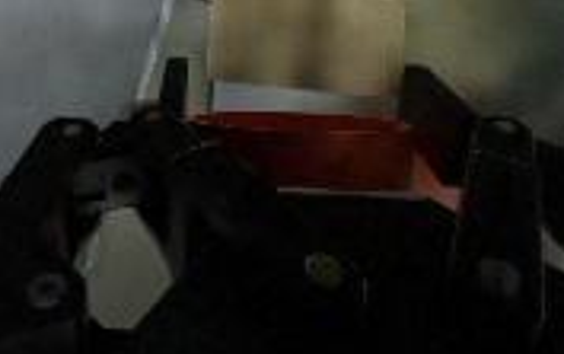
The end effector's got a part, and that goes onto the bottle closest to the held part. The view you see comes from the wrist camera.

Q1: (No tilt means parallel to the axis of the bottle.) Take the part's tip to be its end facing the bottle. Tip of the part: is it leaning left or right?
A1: Left.
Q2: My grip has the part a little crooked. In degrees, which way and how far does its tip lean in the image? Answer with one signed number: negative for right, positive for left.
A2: 4°
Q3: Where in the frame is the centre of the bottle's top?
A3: [297, 86]
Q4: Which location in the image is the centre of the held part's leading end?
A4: [294, 119]
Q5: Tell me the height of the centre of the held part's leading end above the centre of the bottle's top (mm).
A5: 11 mm
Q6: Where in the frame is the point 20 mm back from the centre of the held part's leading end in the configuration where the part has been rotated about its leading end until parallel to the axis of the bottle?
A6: [290, 179]
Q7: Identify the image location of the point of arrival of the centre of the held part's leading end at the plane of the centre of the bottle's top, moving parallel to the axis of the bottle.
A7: [296, 87]
